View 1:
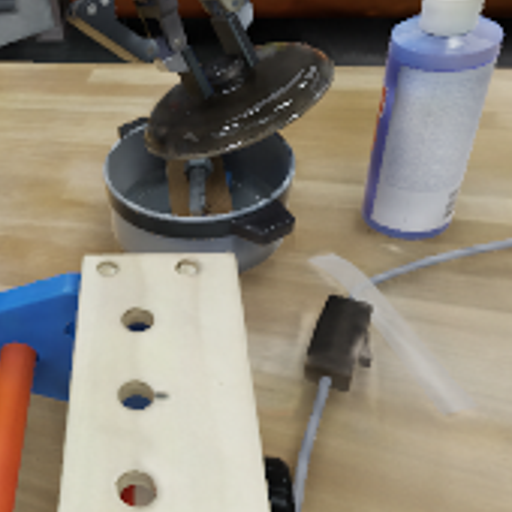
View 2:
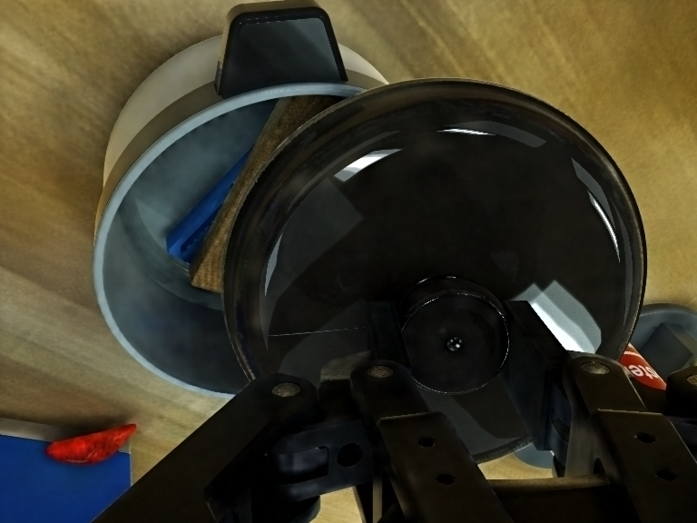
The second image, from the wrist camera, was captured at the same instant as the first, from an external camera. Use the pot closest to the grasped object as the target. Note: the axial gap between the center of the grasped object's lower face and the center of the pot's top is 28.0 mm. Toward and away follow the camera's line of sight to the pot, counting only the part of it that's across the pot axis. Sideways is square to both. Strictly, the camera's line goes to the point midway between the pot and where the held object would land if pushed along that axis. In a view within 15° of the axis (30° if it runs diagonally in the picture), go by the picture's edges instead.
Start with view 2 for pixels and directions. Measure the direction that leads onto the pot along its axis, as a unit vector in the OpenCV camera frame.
[-0.28, -0.59, 0.75]
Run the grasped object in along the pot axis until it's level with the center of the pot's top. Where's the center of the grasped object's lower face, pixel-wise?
x=400, y=239
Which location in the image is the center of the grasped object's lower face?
x=432, y=292
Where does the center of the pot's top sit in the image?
x=299, y=270
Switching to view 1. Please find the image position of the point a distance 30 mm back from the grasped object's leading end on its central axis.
x=215, y=68
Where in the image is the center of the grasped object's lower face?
x=232, y=105
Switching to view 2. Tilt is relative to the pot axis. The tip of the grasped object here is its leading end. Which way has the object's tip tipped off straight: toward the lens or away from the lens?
Away from the lens, by 21°.
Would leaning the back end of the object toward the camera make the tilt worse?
Yes
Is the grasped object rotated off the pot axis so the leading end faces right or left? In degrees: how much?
Right, 7°
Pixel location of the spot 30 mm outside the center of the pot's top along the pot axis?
x=322, y=332
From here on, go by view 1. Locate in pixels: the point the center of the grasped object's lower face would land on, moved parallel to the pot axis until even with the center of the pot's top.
x=232, y=138
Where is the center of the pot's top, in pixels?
x=194, y=161
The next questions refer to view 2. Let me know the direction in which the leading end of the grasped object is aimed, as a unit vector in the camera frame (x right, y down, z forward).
[-0.03, -0.37, 0.93]
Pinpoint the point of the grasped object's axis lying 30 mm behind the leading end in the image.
x=450, y=340
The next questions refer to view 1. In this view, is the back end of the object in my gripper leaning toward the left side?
Yes
